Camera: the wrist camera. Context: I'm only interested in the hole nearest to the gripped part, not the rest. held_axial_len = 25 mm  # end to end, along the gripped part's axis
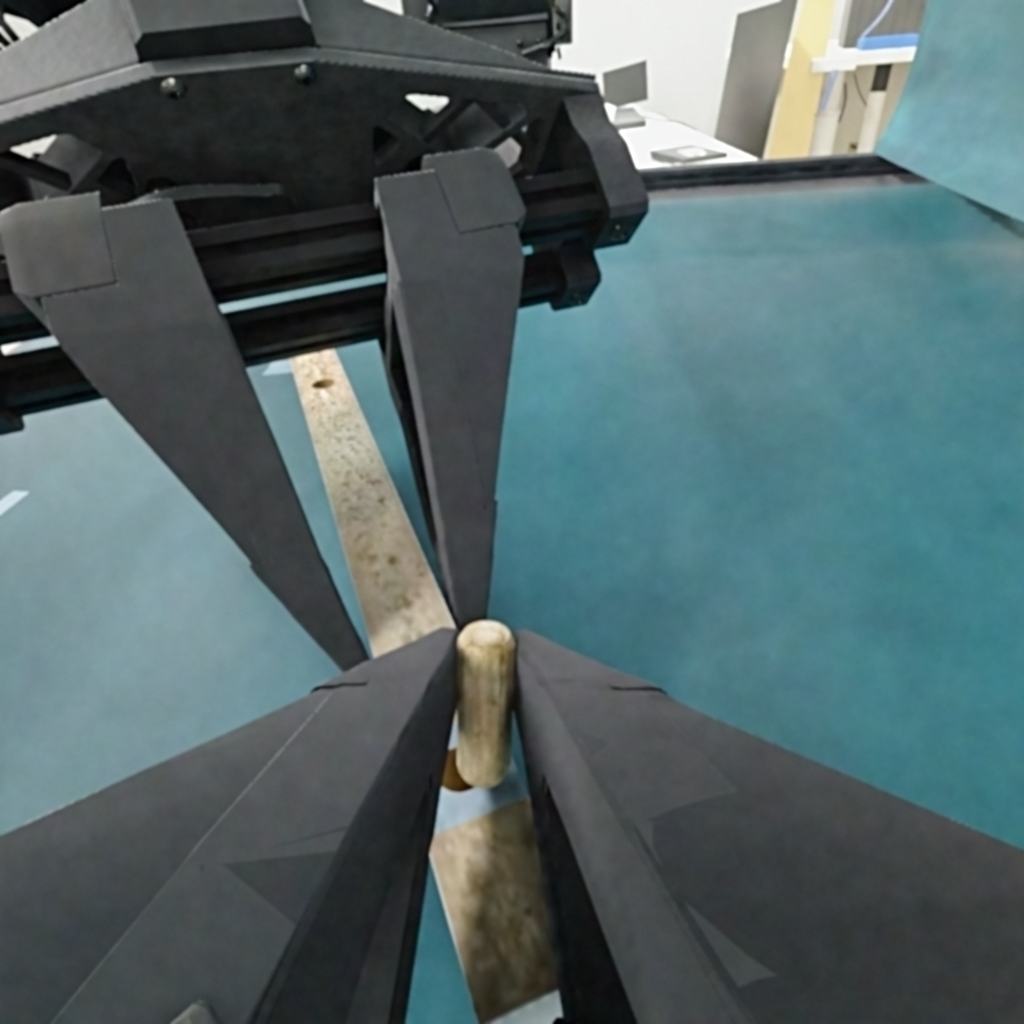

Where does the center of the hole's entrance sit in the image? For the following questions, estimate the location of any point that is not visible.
(461, 768)

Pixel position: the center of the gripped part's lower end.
(483, 771)

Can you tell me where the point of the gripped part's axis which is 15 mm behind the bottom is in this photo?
(485, 692)

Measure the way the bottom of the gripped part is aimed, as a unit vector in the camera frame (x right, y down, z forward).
[-0.03, 0.92, 0.40]

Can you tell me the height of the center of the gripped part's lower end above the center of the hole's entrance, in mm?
2.9

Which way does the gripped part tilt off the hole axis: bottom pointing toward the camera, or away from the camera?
toward

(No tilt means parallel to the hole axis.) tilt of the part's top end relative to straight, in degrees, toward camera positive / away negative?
-12°

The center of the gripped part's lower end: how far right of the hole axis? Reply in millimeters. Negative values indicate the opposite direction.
3.4

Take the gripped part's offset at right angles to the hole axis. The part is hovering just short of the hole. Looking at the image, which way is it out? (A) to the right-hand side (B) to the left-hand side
A

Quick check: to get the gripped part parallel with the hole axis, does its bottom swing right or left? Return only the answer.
right

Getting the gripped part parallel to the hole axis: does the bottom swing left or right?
right
